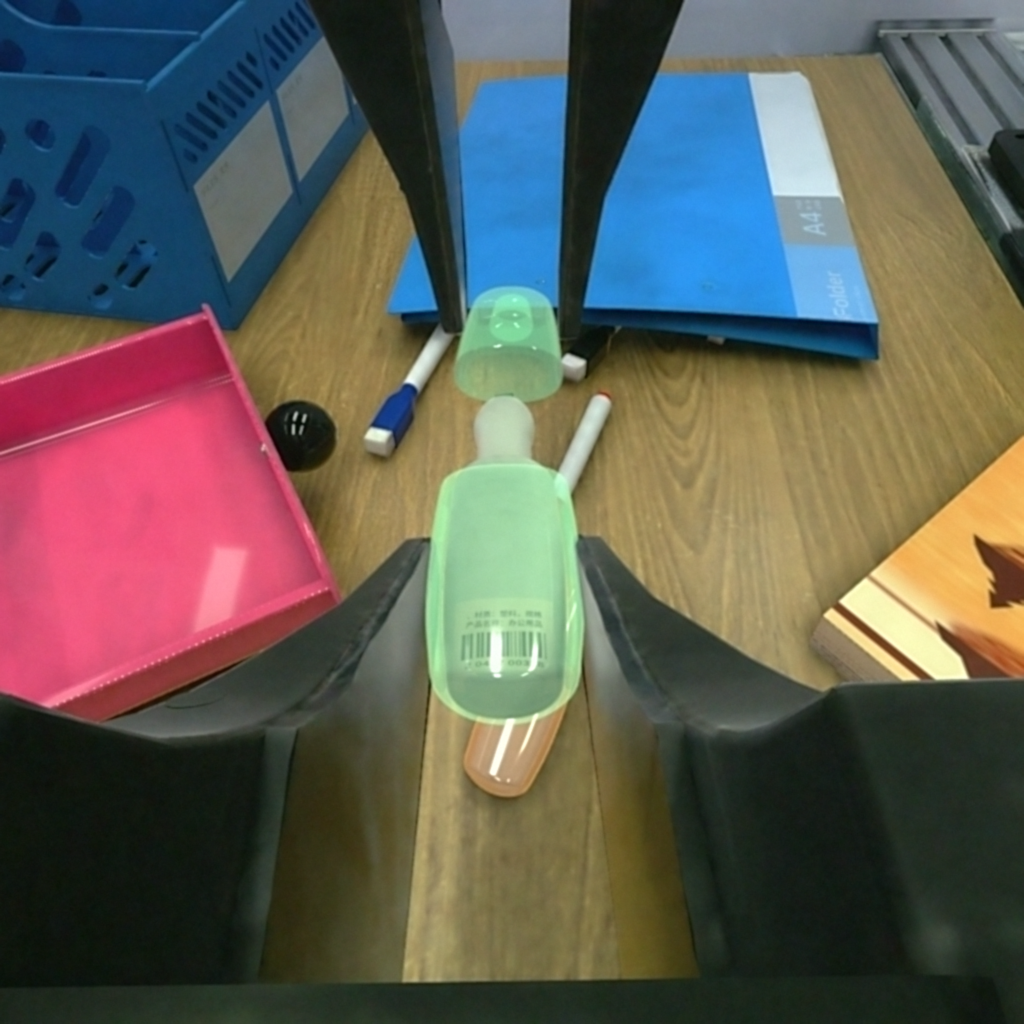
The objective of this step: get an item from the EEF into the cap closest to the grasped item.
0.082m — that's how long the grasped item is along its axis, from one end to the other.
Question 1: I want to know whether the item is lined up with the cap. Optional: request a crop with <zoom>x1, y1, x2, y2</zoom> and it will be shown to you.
<zoom>390, 270, 600, 480</zoom>
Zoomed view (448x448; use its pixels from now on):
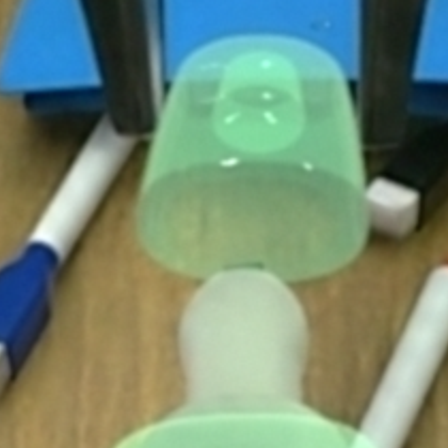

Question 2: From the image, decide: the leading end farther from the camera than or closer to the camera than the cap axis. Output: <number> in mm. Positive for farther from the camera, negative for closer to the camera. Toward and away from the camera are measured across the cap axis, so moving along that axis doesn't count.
+2.1

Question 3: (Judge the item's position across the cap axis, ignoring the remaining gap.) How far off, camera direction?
2.1 mm too far from the camera.

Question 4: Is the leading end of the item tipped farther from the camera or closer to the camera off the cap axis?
closer

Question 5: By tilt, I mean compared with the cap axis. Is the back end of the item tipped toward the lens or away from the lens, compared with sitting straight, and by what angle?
Away from the lens, 3.7°

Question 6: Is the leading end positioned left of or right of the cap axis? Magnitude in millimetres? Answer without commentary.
left, 0.6 mm

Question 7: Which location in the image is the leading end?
(244, 263)

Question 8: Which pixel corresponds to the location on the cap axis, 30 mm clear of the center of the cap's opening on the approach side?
(241, 384)

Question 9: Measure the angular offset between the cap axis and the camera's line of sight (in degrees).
29.6°

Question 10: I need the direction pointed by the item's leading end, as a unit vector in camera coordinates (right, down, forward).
[-0.01, -0.68, 0.73]

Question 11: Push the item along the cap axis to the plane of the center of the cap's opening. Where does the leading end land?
(245, 241)

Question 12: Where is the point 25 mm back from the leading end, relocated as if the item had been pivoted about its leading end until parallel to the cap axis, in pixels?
(234, 400)
